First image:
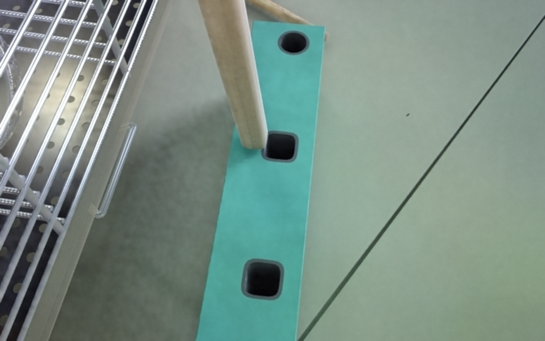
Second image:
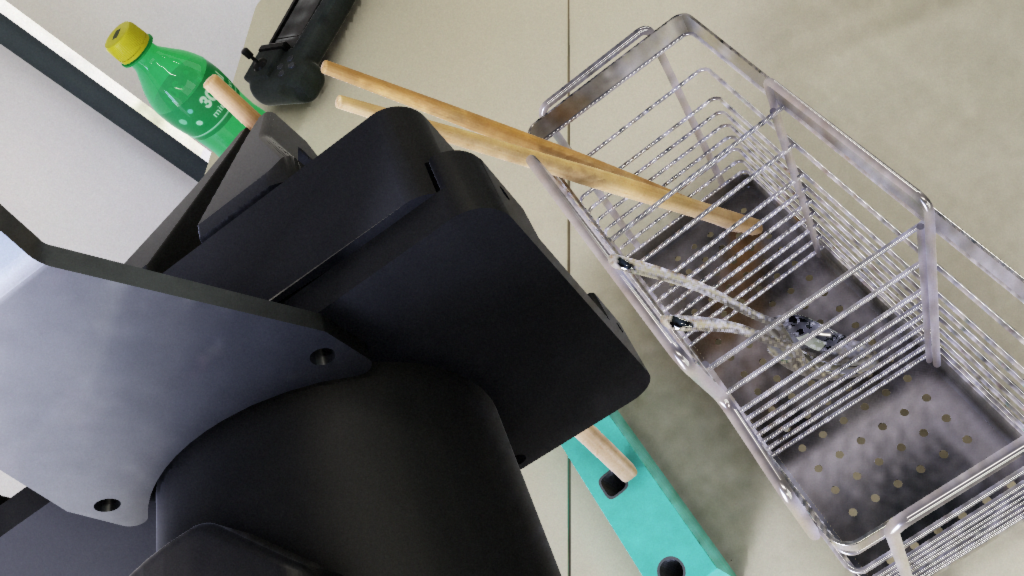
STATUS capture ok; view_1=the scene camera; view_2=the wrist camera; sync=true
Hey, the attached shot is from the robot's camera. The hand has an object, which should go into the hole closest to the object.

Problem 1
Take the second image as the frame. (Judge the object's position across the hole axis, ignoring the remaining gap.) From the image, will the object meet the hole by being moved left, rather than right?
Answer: Yes
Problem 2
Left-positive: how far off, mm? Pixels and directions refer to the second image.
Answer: -8 mm
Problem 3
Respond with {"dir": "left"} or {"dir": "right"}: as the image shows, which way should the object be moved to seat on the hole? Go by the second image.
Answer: {"dir": "left"}
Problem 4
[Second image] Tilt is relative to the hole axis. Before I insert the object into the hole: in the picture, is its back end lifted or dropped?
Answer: Lifted
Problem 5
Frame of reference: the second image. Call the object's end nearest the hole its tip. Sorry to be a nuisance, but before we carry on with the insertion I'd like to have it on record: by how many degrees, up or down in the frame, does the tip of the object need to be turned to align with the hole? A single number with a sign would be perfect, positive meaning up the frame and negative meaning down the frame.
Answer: +9°
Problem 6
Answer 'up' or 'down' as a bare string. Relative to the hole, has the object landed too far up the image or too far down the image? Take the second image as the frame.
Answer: up
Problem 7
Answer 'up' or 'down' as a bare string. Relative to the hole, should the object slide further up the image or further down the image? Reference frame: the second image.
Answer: down
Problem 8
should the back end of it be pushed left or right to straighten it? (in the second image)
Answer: right
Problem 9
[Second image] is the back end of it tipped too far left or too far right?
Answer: left
